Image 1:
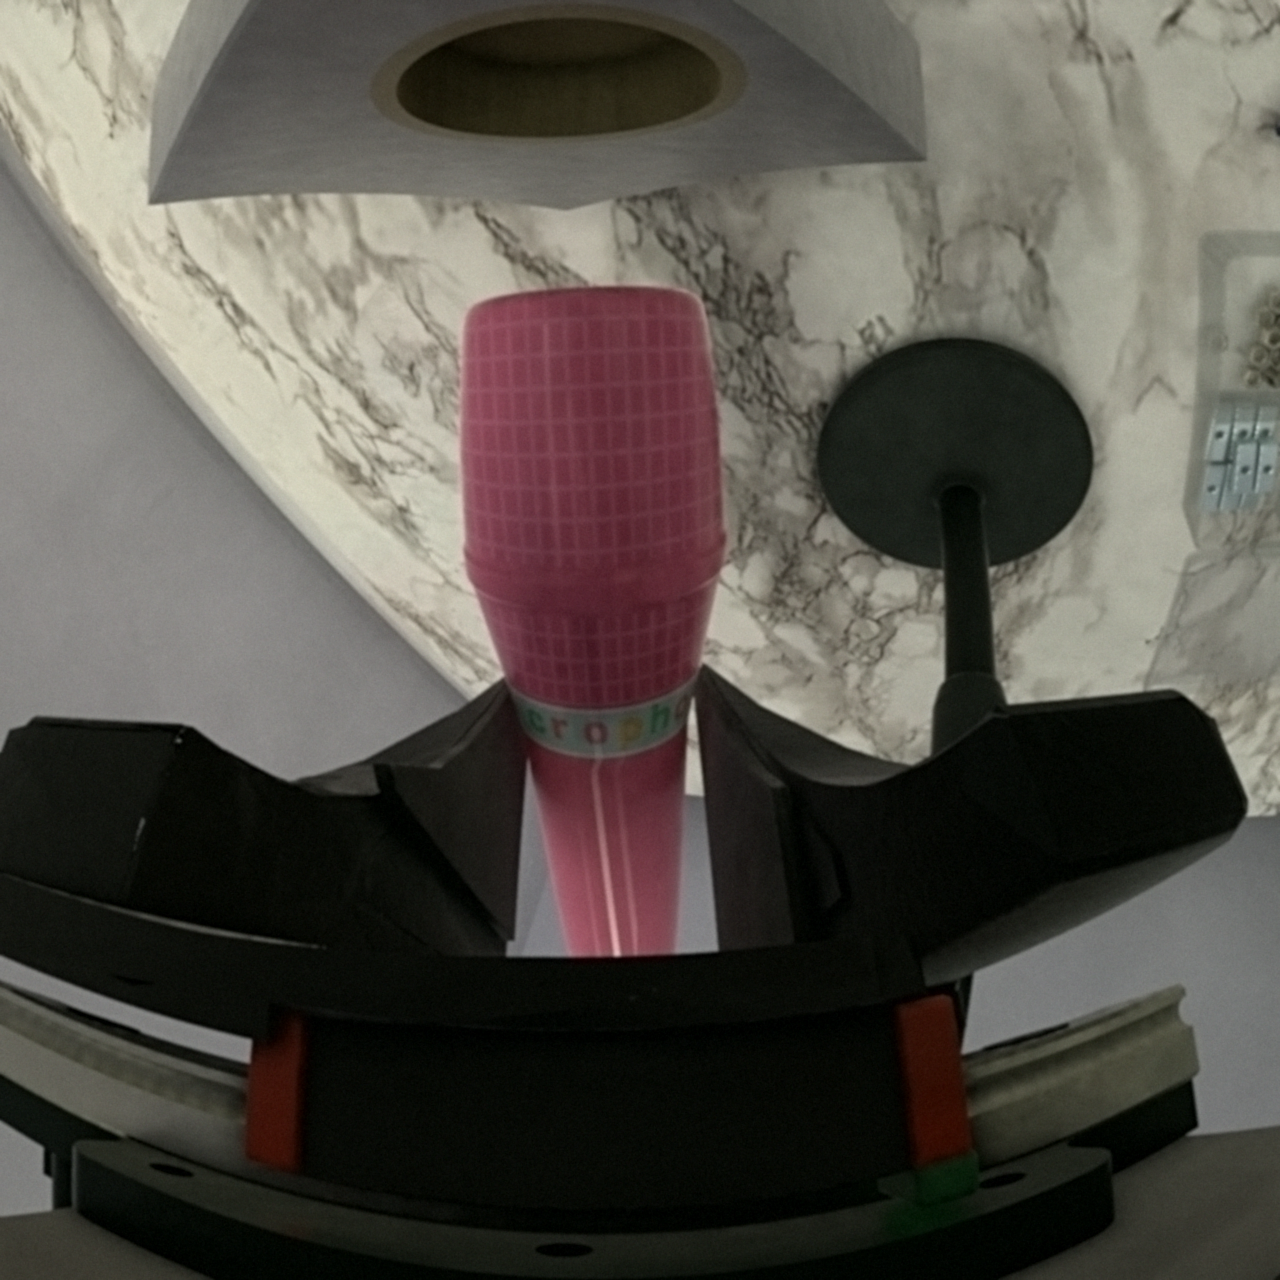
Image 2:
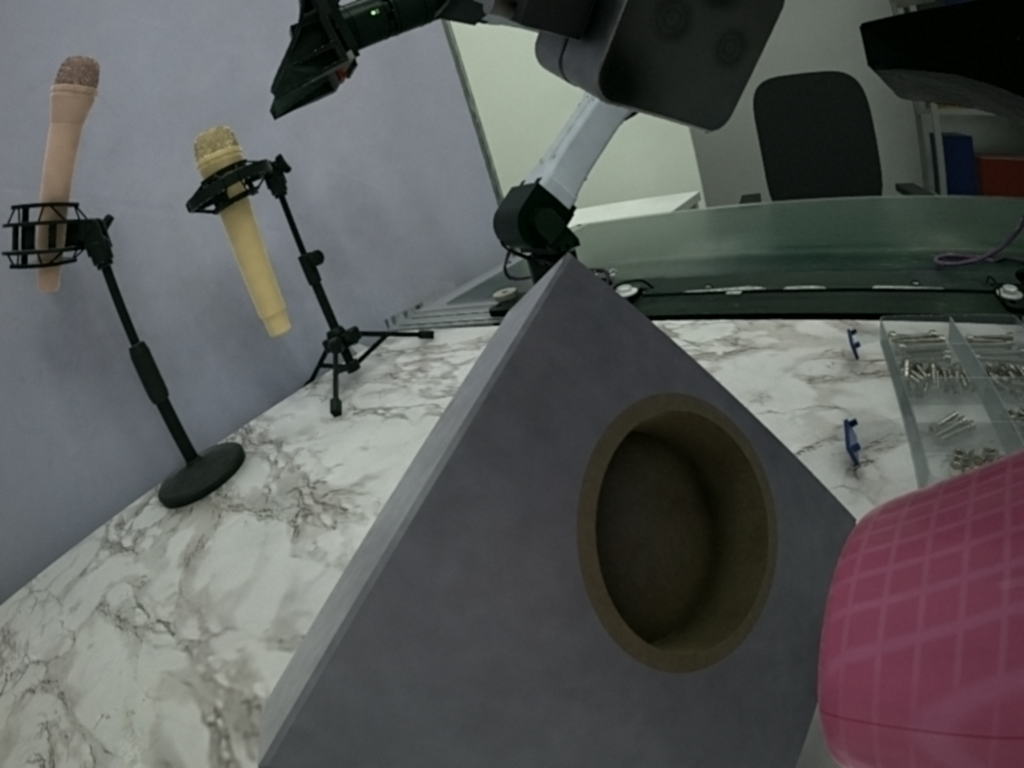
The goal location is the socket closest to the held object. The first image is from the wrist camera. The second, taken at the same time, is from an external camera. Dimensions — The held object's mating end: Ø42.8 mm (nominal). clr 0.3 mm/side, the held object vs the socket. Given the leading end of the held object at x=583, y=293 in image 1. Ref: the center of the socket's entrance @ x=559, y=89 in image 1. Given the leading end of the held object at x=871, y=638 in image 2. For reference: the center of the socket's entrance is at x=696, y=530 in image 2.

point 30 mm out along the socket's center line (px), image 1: x=561, y=289
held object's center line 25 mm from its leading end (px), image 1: x=589, y=436
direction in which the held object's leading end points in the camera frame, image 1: [-0.03, -0.89, -0.46]
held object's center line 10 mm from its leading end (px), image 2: x=933, y=636
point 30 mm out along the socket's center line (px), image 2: x=849, y=504
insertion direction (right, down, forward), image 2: [-0.43, 0.31, 0.85]
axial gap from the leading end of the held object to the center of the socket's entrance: 29 mm
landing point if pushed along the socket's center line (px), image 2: x=730, y=636
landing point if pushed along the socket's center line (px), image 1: x=580, y=136
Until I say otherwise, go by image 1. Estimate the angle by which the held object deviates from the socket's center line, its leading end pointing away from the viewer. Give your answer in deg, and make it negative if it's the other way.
-1
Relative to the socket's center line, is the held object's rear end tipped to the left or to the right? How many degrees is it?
1° right
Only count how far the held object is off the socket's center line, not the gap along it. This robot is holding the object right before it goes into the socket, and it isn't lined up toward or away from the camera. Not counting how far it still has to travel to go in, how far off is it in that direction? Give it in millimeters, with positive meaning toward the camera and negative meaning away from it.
-22 mm
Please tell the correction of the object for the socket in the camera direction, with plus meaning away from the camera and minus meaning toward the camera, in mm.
-22 mm
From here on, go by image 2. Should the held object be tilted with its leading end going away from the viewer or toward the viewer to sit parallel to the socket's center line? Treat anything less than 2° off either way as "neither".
neither
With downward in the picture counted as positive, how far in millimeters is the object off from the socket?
+19 mm
